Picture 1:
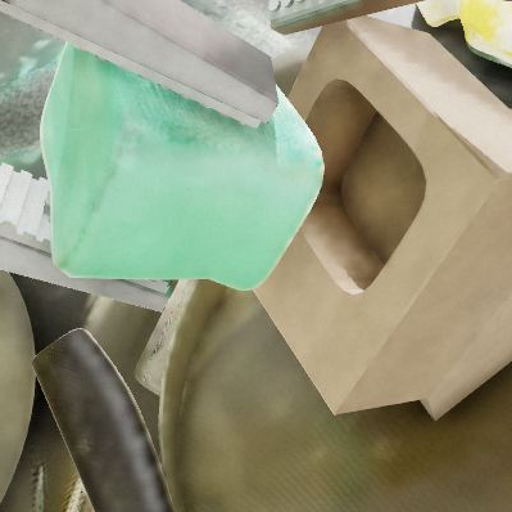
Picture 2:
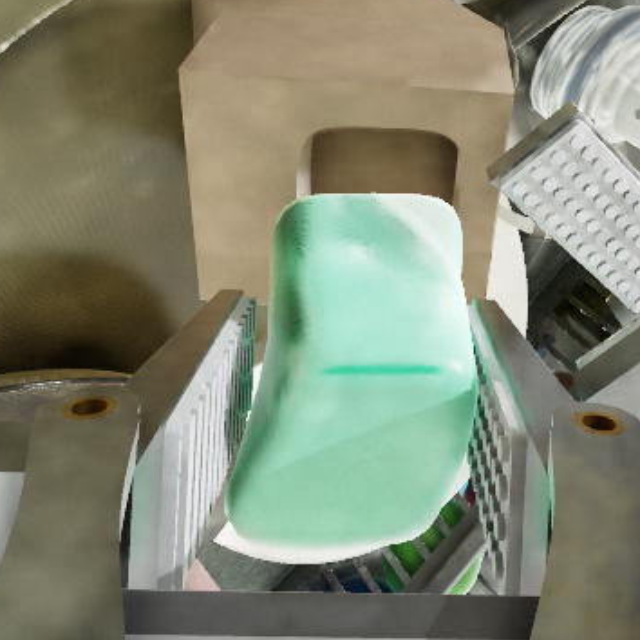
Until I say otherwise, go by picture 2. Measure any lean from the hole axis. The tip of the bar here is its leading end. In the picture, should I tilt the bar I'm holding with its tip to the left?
No
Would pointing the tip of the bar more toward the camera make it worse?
No
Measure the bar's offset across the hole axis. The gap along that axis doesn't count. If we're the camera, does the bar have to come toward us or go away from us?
away from us
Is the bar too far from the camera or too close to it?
Too close to the camera, by 2 mm.
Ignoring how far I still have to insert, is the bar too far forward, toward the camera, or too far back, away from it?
It's too far forward.
